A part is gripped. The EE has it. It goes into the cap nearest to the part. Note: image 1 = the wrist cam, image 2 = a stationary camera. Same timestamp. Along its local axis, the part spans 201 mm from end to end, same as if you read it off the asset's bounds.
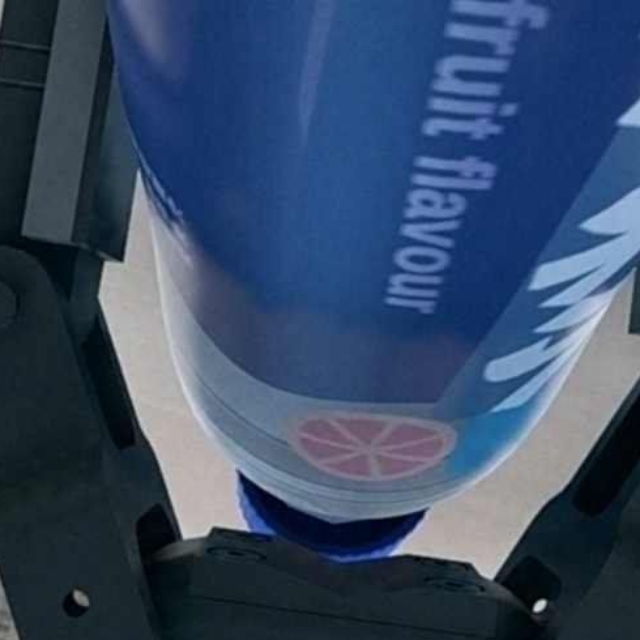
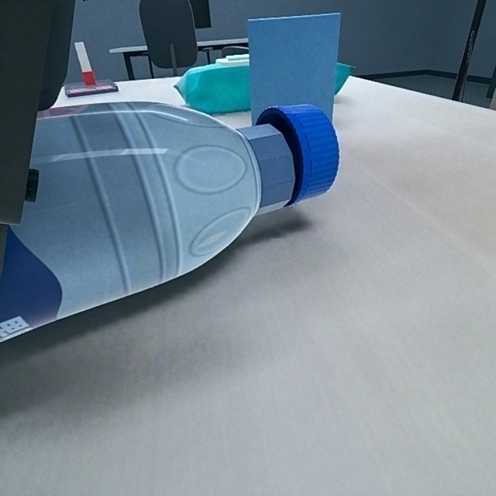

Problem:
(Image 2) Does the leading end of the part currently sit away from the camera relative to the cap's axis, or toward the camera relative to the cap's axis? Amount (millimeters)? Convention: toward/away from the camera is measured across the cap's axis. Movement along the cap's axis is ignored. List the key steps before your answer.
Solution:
Image 2: leading end at [269, 167], cap at [275, 159]
Image 1: leading end at [342, 436], cap at [339, 455]
Let g be the gap along the axis, d the offset away from image 2's camera, and s the offset downward in image 2
s ≈ 2.8 mm
In image 2 it looks 2.9 mm out along the axis: 0.87 g + 0.5 d - 0.01 s = 2.9
In image 1 it looks -0.7 mm across the axis (right is positive): 0.84 d - 0.55 s = -0.7
Solving: g = 2.8 mm, d = 1.0 mm
Answer: 1.0 mm away
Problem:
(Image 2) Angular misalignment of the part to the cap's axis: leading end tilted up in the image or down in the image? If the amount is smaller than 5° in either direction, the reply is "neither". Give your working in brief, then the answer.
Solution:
Leading end at [269, 167]
50 mm back along its center line: [153, 194]
If it were straight, that would be at [152, 193]
The difference has a component of 1.4 px down in the image
At about 2.83 px/mm, that's 1.4 / 2.83 = 0.5 mm
Its tail end leans asin(0.5 / 50) = 1° that way, so its leading end points up in the image
Answer: neither
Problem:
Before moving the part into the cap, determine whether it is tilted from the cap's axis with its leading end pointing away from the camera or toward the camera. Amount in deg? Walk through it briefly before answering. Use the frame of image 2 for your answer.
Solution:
If it were straight, the part would be seen about 61° from end-on
It's seen about 58° from end-on
Its tail end leans 61 - 58 = 3° toward the camera, so its leading end points away from the camera
Answer: 3° away
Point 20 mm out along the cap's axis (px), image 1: [353, 417]
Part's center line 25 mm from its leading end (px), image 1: [352, 385]
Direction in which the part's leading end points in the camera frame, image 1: [-0.06, 0.48, 0.88]
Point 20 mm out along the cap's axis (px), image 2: [232, 168]
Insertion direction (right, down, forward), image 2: [0.89, -0.28, 0.37]
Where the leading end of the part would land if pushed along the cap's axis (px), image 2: [275, 166]
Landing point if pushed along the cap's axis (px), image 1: [340, 441]
